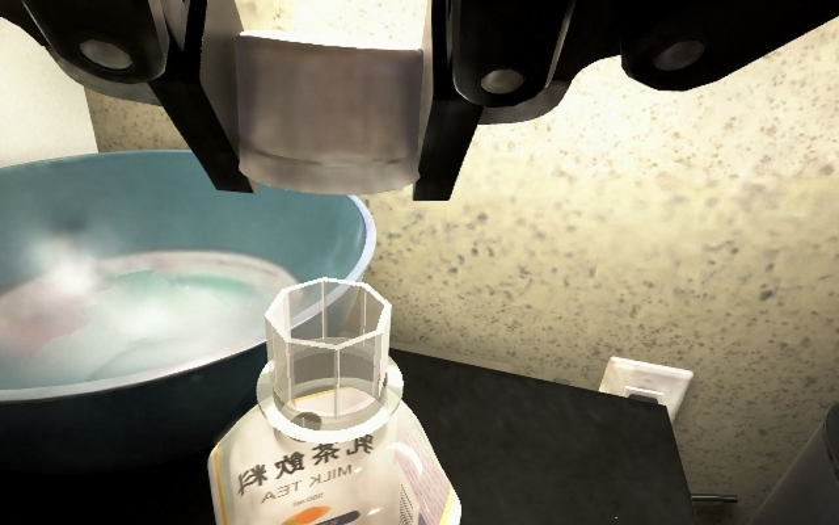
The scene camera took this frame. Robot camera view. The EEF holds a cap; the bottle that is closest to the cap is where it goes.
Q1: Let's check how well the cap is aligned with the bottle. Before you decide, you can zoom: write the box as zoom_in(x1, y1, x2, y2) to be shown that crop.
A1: zoom_in(50, 0, 510, 460)
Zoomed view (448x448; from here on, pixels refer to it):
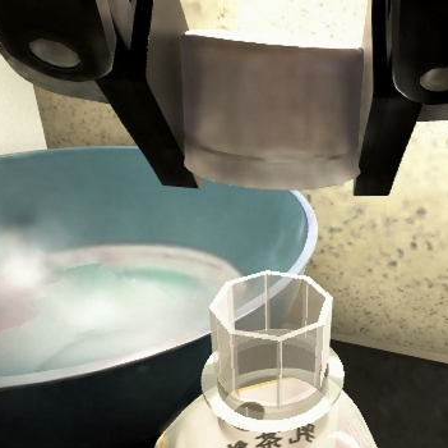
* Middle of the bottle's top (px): (272,301)
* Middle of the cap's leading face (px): (275,166)
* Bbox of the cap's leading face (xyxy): [184, 148, 361, 190]
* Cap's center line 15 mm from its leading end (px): (276,81)
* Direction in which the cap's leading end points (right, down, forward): [-0.08, 0.92, 0.39]
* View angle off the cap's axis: 76.4°
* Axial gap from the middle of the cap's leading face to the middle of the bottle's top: 31.7 mm
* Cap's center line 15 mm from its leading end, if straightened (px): (275,82)
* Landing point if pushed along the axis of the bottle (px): (275,307)
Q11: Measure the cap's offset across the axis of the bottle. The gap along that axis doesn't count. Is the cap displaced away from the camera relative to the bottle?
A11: No
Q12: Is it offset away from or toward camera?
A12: Toward
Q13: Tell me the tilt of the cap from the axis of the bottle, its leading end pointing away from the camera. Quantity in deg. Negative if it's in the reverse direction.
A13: -6.8
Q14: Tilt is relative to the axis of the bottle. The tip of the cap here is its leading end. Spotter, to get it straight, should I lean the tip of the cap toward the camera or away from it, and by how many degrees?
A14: Away from the camera, 6.8°
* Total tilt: 6.8°
